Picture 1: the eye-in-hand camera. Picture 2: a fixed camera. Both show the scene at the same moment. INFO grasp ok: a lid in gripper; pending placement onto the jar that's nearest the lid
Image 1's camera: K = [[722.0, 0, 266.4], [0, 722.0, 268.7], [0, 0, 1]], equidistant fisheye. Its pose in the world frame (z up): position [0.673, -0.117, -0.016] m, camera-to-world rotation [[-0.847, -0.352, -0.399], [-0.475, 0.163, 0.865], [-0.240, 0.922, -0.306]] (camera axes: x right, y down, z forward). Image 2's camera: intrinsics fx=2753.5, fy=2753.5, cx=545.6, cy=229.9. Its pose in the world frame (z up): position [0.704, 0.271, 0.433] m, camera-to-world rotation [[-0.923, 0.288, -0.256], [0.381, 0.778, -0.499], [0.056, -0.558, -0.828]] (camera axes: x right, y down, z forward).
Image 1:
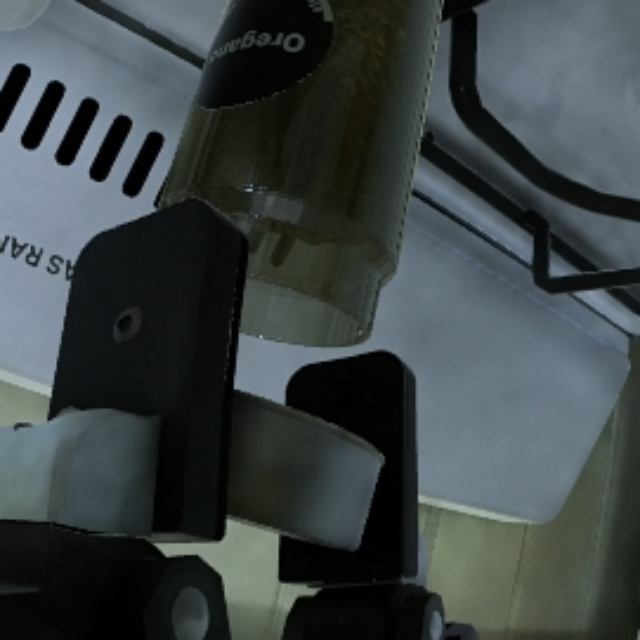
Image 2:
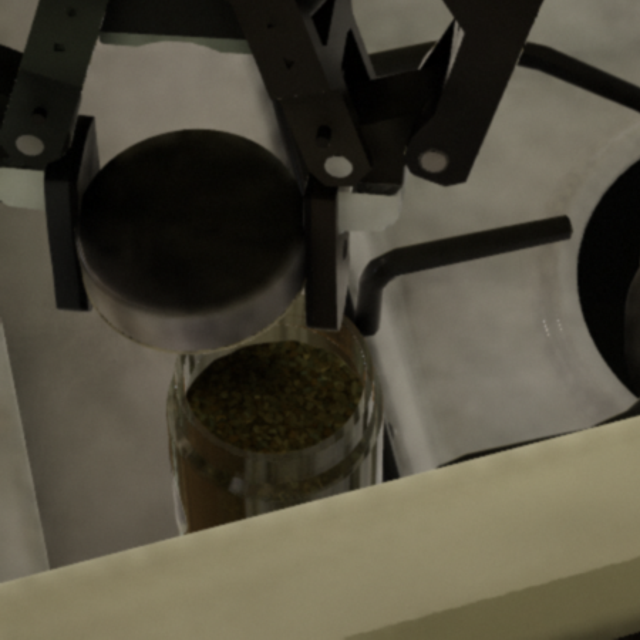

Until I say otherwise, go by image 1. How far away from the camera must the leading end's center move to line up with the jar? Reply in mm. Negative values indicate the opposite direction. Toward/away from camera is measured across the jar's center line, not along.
20.5

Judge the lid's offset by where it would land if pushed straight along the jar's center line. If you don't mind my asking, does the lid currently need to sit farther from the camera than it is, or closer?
farther

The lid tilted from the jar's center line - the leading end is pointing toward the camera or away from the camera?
away

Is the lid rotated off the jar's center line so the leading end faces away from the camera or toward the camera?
away

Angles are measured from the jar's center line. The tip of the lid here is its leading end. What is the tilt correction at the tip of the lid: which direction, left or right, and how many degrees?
Left, 3°

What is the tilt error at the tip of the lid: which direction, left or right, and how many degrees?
Right, 3°
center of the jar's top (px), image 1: [257, 312]
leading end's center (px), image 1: [228, 416]
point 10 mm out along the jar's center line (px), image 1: [243, 367]
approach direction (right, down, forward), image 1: [0.24, -0.92, 0.31]
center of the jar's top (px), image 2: [273, 373]
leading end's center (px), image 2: [197, 258]
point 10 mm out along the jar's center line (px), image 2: [272, 347]
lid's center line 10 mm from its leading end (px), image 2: [191, 230]
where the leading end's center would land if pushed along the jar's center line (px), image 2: [202, 314]
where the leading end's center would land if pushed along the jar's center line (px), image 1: [264, 278]

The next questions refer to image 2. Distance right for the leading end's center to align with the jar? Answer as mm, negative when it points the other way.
13.6

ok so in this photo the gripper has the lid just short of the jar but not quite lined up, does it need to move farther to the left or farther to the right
farther to the right
